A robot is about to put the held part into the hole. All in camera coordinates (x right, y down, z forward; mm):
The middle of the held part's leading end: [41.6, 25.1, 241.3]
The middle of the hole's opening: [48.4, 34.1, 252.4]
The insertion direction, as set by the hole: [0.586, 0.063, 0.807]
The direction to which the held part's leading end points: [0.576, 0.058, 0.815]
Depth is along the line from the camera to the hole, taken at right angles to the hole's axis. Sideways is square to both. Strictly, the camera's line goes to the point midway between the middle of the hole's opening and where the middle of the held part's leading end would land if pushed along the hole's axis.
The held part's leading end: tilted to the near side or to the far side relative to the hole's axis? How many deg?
Far side, 1°

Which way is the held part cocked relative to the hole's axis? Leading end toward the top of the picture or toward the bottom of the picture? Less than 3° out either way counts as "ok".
ok

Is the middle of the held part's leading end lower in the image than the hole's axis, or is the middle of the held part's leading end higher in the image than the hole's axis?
Higher

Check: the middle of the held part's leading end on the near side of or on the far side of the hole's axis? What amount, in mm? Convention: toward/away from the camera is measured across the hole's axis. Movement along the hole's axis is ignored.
Near side, 2.2 mm
